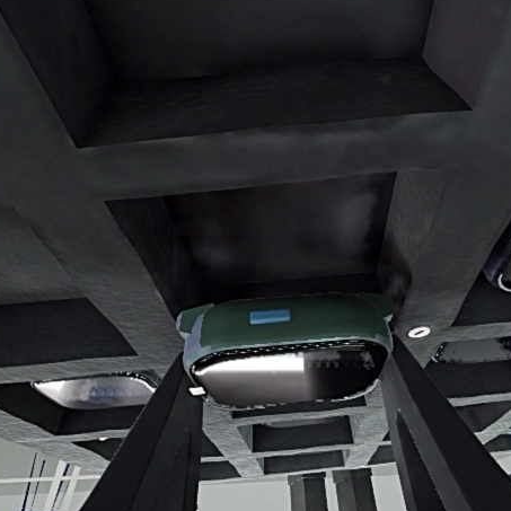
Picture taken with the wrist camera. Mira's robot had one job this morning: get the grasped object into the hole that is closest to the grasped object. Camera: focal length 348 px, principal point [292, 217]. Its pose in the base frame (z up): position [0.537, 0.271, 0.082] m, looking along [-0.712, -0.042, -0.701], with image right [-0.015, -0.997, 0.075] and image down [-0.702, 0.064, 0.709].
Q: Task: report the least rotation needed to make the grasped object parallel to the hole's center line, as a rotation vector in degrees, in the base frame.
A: [0, 1, 0]

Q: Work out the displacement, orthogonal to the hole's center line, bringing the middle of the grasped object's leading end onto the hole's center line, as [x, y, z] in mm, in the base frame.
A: [16.0, -0.8, 0.0]

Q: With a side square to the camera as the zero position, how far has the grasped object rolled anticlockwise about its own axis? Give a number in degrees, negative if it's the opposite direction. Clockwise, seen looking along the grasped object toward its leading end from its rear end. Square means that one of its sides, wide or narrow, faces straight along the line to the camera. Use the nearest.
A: -1

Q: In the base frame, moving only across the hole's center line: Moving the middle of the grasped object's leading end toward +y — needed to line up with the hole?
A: No

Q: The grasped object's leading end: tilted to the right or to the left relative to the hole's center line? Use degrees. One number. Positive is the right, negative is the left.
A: 0

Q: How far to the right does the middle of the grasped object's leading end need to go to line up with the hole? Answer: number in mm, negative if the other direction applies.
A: 1.0

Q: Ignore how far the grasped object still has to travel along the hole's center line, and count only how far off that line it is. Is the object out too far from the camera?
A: Yes

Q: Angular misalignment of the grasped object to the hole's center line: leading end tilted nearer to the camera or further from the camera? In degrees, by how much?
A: Nearer, 1 deg

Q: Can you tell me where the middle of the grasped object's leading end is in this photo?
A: [286, 324]

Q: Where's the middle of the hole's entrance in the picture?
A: [287, 282]

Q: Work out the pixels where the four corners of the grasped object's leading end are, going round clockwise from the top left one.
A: [197, 297], [370, 283], [353, 344], [220, 355]

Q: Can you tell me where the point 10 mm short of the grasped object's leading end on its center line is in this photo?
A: [289, 363]

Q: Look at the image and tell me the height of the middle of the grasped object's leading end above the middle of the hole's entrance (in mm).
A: 1.8 mm

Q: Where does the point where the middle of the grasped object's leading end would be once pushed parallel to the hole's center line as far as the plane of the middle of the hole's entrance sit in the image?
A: [286, 317]

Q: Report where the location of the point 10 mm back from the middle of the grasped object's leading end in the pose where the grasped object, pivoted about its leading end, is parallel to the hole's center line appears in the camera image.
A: [289, 363]

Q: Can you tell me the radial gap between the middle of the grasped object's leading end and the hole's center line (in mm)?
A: 16.0 mm
